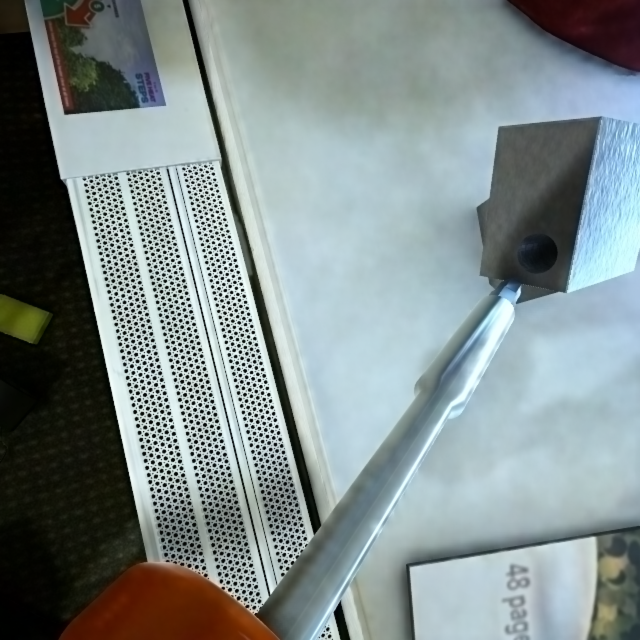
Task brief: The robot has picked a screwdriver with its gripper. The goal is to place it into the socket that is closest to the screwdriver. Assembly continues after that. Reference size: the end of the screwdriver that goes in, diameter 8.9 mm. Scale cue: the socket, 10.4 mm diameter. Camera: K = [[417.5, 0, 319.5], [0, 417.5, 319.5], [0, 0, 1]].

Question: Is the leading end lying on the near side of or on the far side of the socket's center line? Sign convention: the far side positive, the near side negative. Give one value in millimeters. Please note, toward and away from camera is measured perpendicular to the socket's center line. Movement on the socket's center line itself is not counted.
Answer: 7.3

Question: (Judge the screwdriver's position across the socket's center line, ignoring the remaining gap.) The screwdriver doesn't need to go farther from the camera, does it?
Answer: No, it doesn't.

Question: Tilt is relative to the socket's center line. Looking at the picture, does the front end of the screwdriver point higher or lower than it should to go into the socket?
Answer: higher

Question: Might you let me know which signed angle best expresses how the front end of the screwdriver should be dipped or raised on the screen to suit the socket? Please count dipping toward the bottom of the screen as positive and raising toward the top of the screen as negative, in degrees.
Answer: +15°

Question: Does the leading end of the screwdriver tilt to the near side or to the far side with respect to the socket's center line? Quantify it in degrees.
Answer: 14 degrees to the far side

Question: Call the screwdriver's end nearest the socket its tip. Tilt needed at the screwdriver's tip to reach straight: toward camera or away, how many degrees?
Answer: Toward, 14°
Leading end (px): (514, 281)
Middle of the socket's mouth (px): (536, 253)
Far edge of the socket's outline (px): (517, 258)
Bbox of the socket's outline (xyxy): [517, 233, 557, 273]
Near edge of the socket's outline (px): (557, 248)
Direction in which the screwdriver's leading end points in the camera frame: [0.56, -0.40, 0.72]

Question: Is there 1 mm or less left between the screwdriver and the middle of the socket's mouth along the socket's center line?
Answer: Yes
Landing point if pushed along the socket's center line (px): (515, 281)
